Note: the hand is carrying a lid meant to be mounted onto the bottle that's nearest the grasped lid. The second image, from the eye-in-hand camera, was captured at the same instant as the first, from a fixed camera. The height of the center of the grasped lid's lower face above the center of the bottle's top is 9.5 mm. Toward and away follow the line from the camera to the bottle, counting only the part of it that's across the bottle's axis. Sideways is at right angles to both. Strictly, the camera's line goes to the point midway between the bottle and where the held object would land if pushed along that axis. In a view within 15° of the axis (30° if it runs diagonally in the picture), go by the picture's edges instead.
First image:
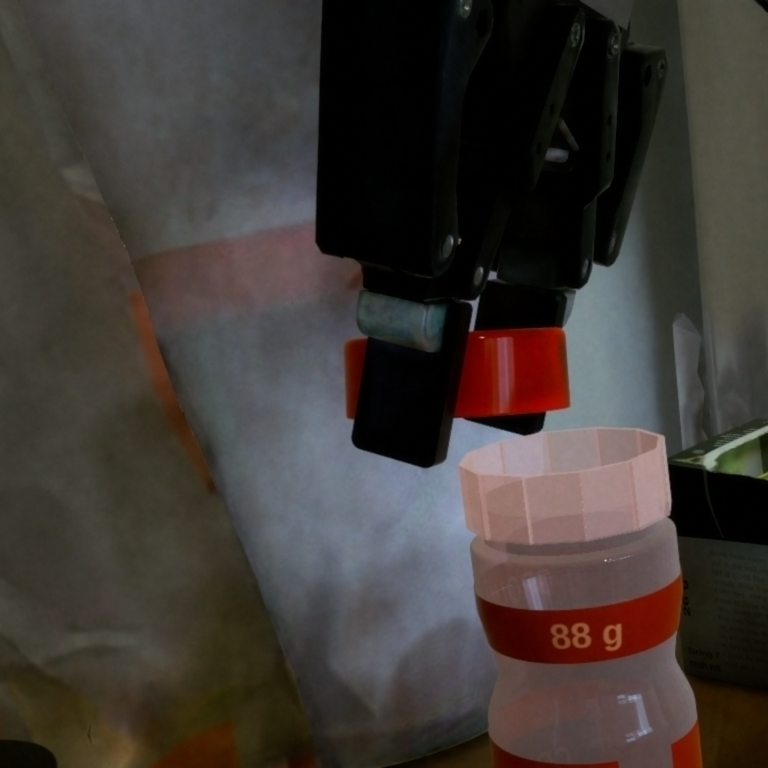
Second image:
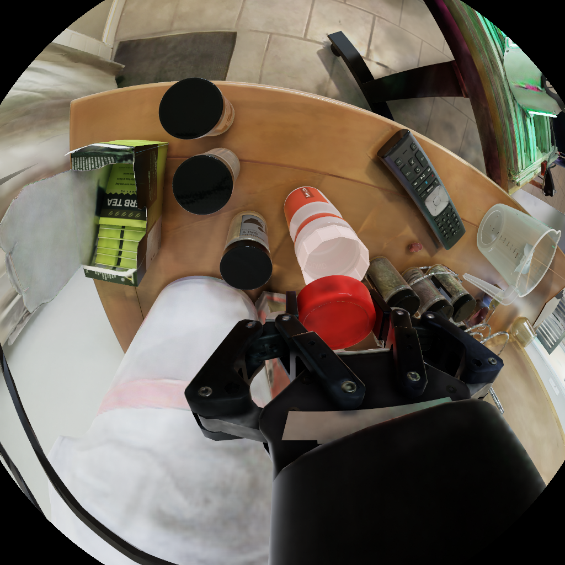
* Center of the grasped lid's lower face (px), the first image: [458, 412]
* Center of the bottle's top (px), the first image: [561, 450]
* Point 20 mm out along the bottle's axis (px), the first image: [551, 366]
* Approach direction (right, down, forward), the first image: [0.14, 0.98, 0.15]
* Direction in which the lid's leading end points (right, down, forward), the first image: [0.06, 1.00, 0.02]
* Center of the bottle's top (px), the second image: [337, 267]
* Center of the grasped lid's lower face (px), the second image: [333, 306]
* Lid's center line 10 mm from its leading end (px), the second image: [334, 316]
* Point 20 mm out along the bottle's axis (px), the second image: [346, 285]
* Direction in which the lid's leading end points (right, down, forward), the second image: [0.05, -0.60, 0.80]
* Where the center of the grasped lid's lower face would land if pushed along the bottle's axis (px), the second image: [329, 297]
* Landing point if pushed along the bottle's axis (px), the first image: [463, 451]

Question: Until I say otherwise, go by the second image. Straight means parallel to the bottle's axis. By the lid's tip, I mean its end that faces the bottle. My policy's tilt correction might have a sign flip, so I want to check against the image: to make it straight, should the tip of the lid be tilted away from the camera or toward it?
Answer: The tip should be tilted toward the camera.

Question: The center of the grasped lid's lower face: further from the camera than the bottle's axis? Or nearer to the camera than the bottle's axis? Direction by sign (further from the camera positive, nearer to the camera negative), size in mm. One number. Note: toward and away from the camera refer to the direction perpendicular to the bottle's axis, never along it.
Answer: 23

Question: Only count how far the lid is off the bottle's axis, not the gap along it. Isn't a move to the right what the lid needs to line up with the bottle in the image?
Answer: Yes

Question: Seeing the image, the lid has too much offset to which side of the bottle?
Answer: The left

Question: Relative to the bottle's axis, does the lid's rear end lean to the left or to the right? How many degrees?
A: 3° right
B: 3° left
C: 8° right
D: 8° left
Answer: D
